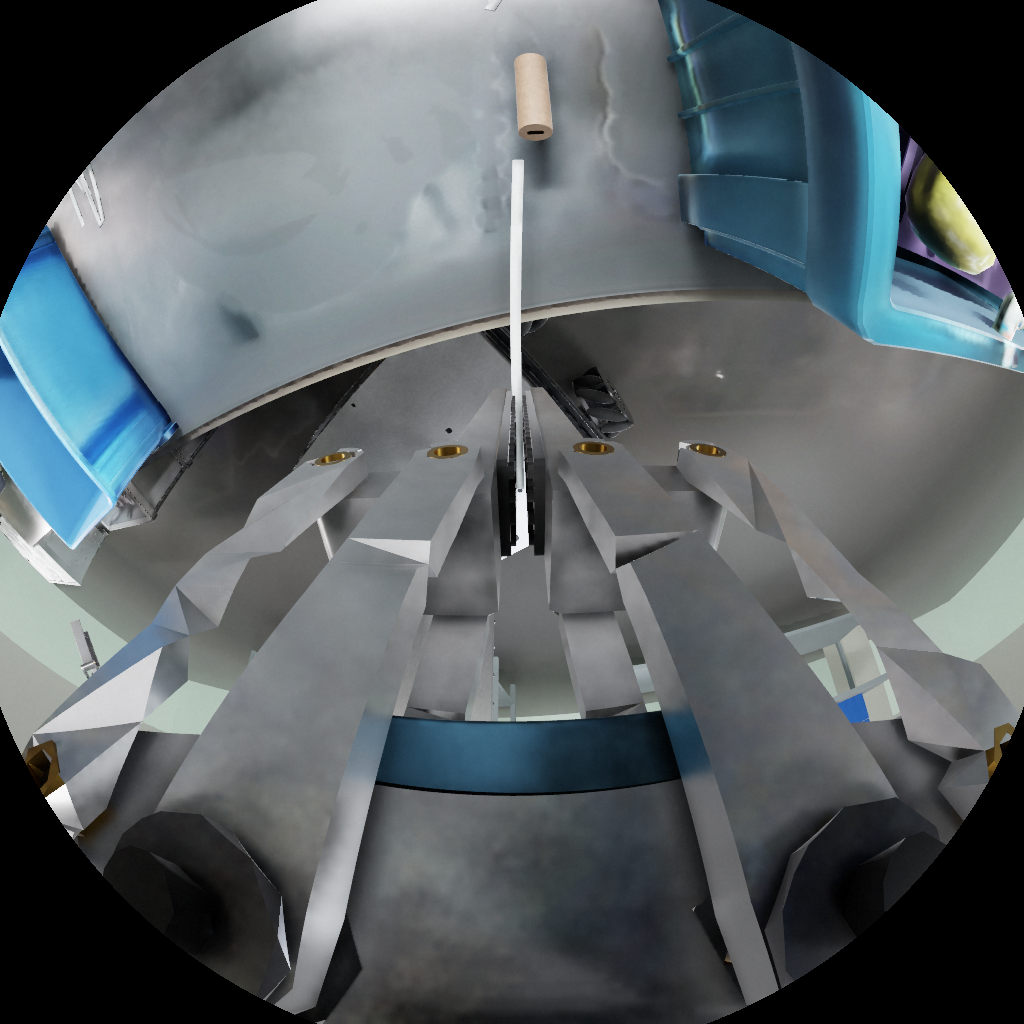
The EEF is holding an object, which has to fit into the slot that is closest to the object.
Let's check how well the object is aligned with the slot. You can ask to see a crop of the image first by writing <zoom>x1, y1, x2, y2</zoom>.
<zoom>460, 100, 600, 240</zoom>
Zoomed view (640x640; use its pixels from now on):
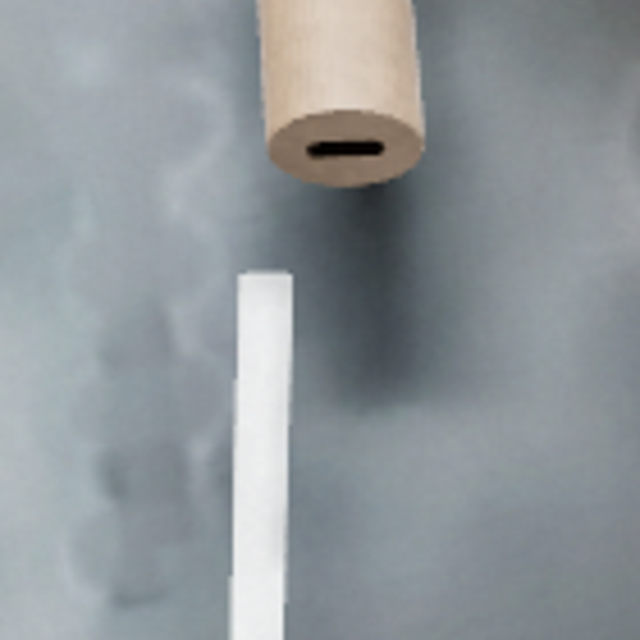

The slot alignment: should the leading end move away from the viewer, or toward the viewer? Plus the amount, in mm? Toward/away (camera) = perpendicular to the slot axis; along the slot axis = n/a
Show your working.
Leading end at [266, 274], slot at [345, 148]
Gap along the axis ≈ 8.4 mm
Pushed straight in, it lands at [261, 183]
Its miss has a component of 32.5 px away from the viewer
Scale that way ≈ 7.41 px/mm
Offset = 32.5 / 7.41 = 4.4 mm
Final answer: Toward, 4.4 mm

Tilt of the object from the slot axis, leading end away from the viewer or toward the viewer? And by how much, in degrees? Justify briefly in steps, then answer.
If it were straight, the object would be seen about 58° from end-on
It's seen about 74° from end-on
Its rear end leans 74 - 58 = 16° away from the viewer, so its leading end points toward the viewer
Final answer: Toward, 16 deg

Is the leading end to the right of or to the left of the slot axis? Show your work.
Leading end at [266, 274], slot at [345, 148]
Gap along the axis ≈ 8.4 mm
Pushed straight in, it lands at [261, 183]
Its miss has a component of 85.9 px to the left
Scale that way ≈ 15.26 px/mm
Offset = 85.9 / 15.26 = 5.6 mm
Final answer: Left

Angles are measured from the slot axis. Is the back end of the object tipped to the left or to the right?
left

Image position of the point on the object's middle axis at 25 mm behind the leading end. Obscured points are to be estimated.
[269, 604]

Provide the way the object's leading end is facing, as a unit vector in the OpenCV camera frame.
[-0.01, -0.79, -0.61]
